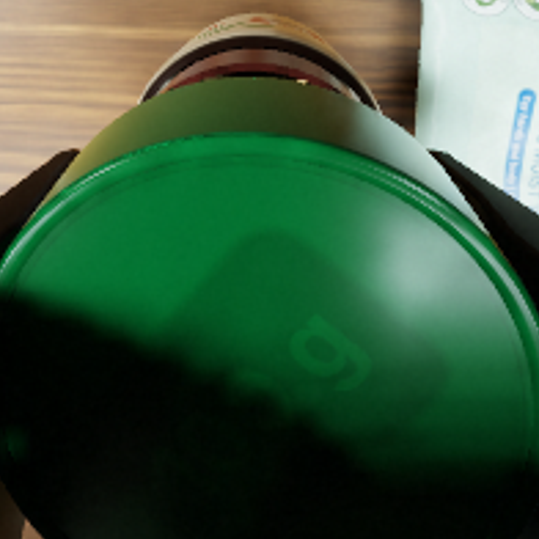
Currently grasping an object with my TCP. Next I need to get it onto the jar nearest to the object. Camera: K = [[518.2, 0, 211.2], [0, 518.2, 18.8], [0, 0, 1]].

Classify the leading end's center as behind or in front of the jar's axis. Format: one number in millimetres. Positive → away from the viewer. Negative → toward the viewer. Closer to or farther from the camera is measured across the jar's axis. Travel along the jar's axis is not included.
0
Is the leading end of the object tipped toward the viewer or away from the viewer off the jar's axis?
Toward
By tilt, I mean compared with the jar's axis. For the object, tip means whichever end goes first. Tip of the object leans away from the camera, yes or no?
No
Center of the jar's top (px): [253, 202]
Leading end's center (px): [253, 290]
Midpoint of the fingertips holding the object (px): [249, 180]
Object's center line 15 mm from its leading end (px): [251, 373]
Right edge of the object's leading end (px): [483, 311]
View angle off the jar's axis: 25.0 degrees
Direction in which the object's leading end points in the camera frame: [0.10, -0.16, 0.98]
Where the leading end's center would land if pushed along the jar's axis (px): [256, 203]
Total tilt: 3.8 degrees
